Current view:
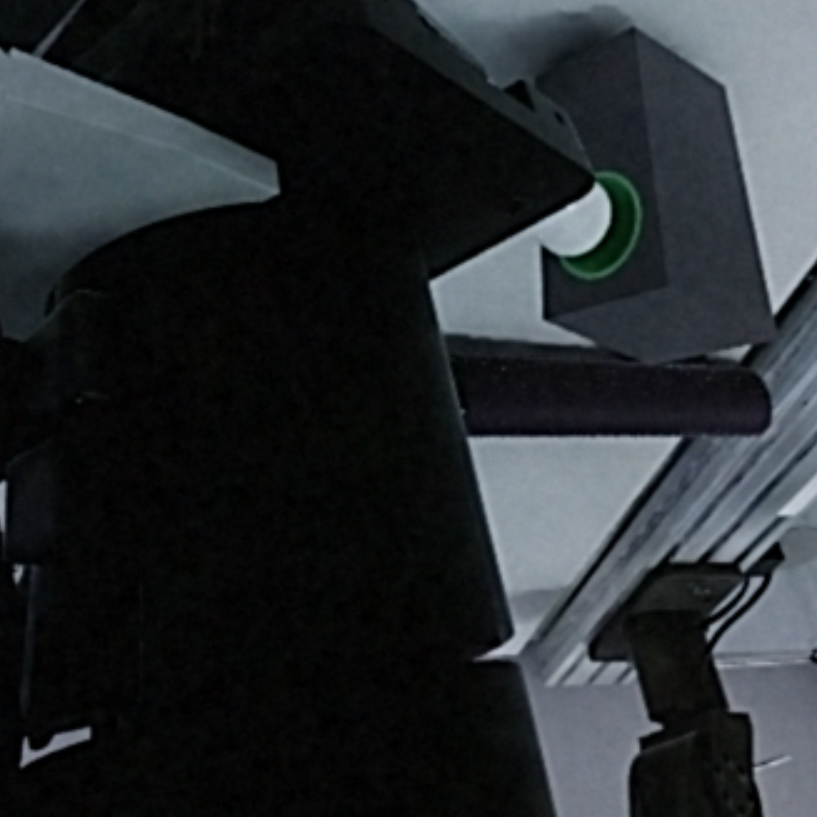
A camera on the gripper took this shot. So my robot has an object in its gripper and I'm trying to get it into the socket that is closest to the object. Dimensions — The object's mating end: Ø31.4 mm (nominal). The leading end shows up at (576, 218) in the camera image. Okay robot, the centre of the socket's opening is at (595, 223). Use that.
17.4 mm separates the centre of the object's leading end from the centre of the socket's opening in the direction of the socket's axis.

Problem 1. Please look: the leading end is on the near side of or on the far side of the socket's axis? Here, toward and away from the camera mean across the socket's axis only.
near side
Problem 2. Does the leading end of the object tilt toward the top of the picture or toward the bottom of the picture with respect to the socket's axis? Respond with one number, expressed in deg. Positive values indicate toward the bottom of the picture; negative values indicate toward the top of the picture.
7
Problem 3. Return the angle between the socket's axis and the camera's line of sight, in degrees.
45°
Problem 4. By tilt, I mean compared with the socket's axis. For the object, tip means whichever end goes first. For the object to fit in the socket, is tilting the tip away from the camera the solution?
No
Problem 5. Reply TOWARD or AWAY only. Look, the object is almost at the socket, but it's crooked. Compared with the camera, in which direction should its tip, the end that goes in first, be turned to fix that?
TOWARD
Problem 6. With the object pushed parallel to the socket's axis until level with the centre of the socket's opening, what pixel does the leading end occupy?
(613, 237)
